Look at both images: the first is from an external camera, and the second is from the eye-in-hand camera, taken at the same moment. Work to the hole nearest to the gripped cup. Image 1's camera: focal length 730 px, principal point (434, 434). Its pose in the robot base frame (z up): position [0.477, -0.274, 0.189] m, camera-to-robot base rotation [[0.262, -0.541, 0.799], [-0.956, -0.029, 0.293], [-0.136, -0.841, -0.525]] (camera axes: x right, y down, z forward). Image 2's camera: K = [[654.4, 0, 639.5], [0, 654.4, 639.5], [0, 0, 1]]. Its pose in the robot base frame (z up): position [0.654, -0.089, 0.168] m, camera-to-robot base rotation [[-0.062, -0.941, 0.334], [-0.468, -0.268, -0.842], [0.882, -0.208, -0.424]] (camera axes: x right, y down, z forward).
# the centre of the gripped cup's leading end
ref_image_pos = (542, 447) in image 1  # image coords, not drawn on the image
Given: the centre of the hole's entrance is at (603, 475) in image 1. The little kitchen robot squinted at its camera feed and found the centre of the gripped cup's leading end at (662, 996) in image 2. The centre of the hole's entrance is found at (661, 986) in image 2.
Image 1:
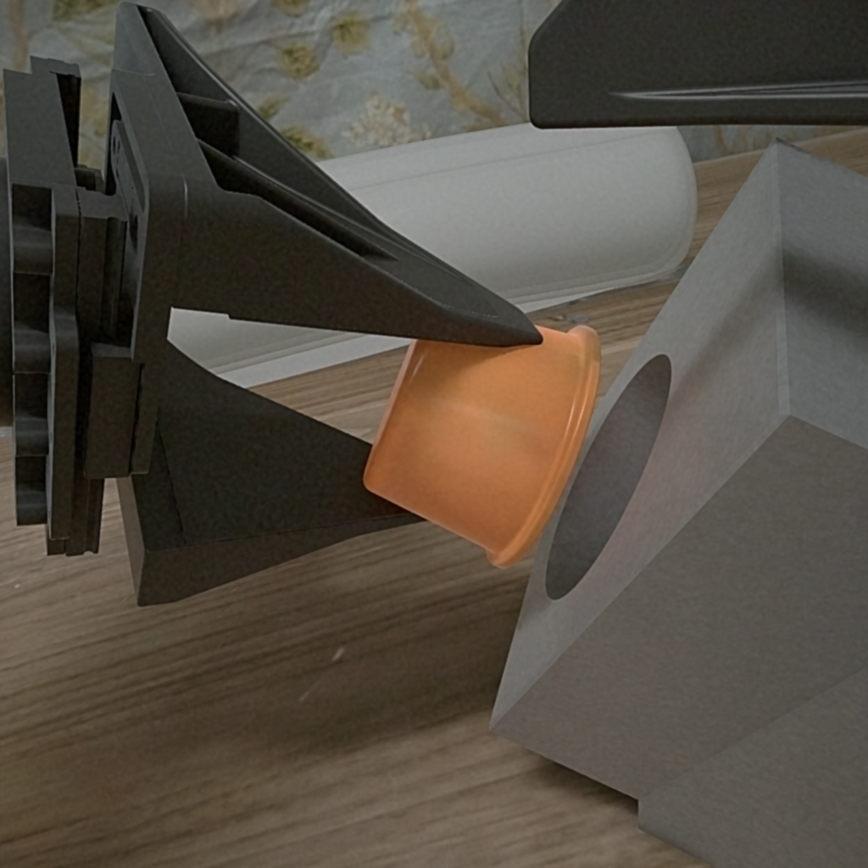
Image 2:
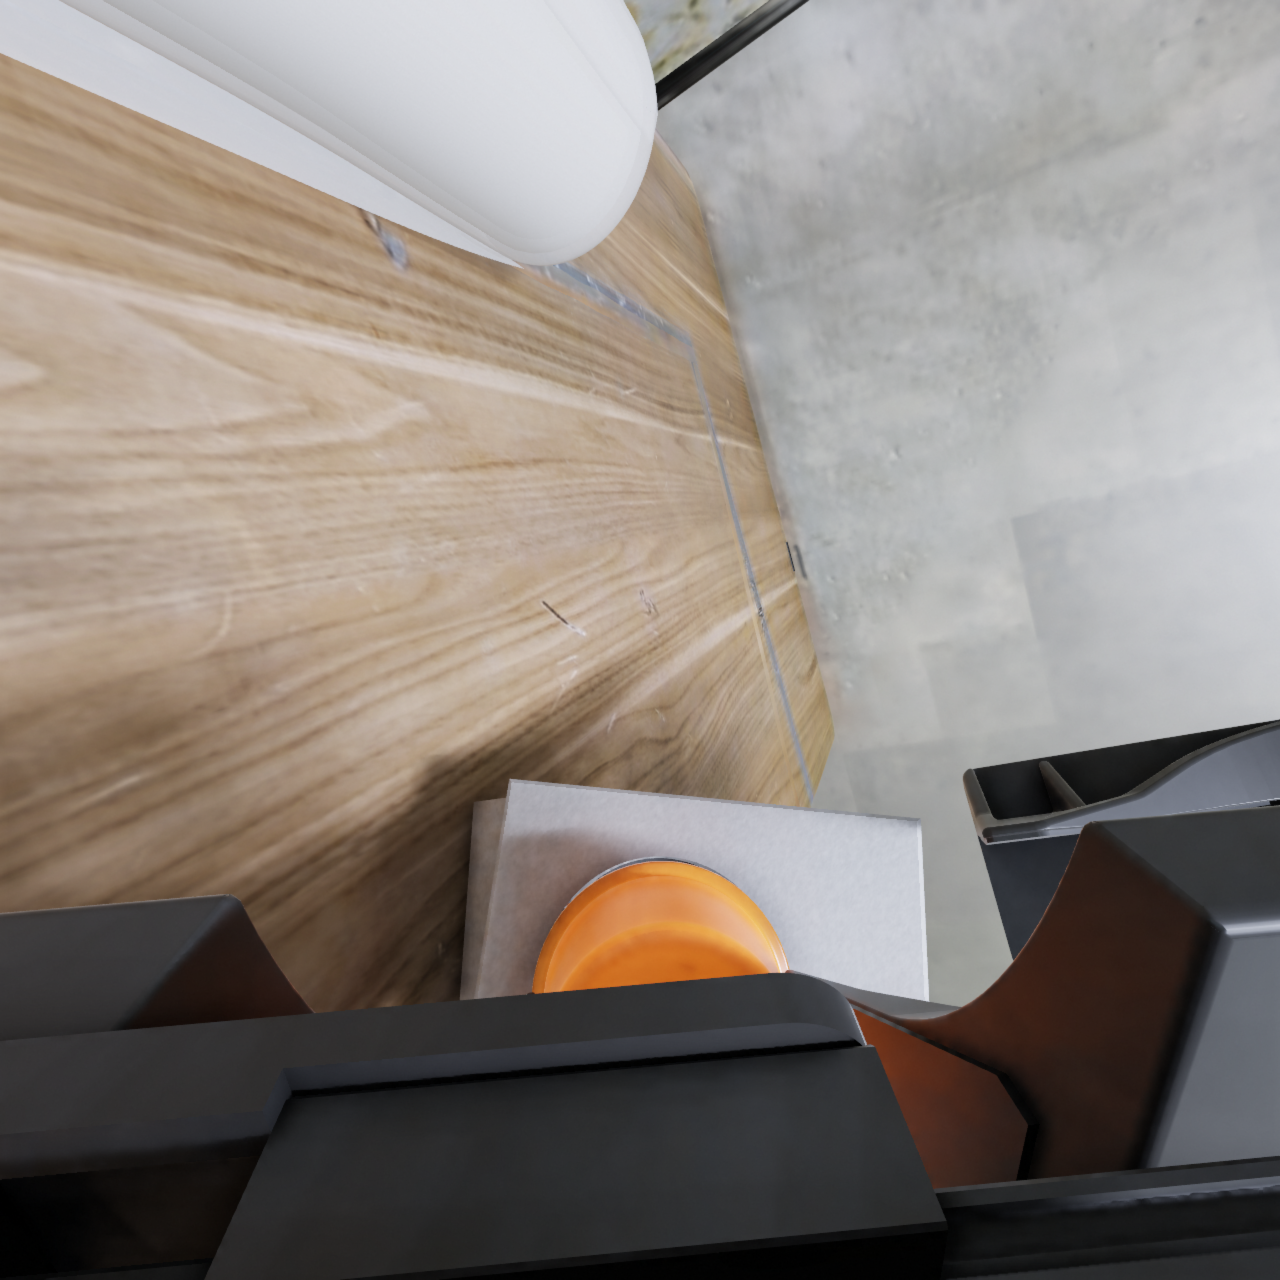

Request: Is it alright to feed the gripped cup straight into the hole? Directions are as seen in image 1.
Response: Not yet. Tilt the gripped cup's tail end 4 deg toward the top of the picture and 7 deg to the far side, pivoting on its leading end. Then slide it straight in.
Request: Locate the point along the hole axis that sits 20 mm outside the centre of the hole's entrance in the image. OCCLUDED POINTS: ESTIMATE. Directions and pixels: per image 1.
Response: (528, 442)
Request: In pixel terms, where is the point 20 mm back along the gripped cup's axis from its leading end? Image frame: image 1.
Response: (466, 419)
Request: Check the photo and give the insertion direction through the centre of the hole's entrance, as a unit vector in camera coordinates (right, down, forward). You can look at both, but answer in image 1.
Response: [0.91, 0.41, -0.02]
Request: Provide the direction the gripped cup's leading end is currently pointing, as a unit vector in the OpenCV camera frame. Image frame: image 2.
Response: [-0.01, 0.20, 0.98]
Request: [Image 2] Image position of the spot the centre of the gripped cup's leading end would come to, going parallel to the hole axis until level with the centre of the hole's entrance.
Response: (661, 985)
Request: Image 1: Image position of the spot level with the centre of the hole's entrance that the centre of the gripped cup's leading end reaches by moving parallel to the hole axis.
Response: (603, 475)
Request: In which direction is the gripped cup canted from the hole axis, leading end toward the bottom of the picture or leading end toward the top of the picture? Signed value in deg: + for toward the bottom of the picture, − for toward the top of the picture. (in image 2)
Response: -8
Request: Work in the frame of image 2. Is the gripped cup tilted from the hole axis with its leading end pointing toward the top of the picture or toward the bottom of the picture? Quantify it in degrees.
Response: 8 deg up
